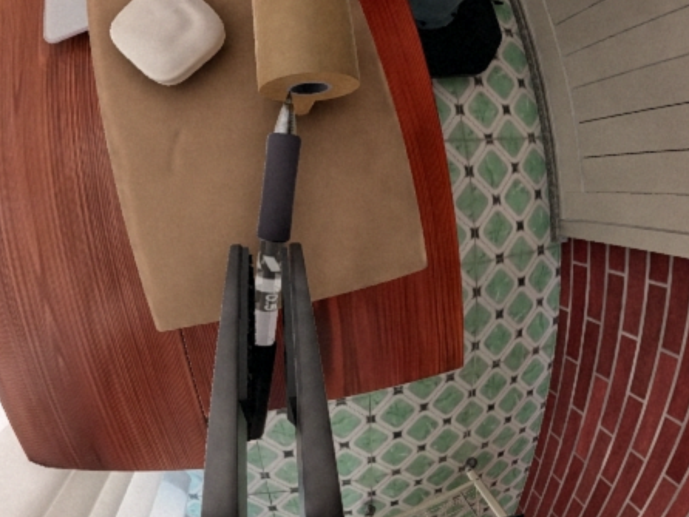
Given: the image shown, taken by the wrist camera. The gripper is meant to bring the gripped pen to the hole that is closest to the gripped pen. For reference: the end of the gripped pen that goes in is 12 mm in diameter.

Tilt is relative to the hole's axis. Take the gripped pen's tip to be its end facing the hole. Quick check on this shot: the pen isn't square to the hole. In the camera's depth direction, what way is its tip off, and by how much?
Toward the camera, 3°

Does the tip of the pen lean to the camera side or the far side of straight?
It leans to the camera side, by 3°.

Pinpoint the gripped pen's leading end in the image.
x=290, y=90

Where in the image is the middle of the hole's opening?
x=309, y=88

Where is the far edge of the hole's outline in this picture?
x=309, y=93

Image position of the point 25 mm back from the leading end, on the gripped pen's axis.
x=282, y=160

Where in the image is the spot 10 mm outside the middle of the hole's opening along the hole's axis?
x=311, y=115

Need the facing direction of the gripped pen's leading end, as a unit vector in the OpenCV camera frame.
[0.11, -0.98, -0.18]

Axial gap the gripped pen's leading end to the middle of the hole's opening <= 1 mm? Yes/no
yes

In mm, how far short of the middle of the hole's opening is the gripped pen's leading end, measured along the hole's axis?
0.6 mm

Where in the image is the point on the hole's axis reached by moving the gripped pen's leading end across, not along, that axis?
x=309, y=90

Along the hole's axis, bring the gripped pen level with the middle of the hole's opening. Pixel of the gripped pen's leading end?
x=289, y=88

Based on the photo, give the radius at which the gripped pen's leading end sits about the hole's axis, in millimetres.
7.0 mm

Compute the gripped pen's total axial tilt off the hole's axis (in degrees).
11°
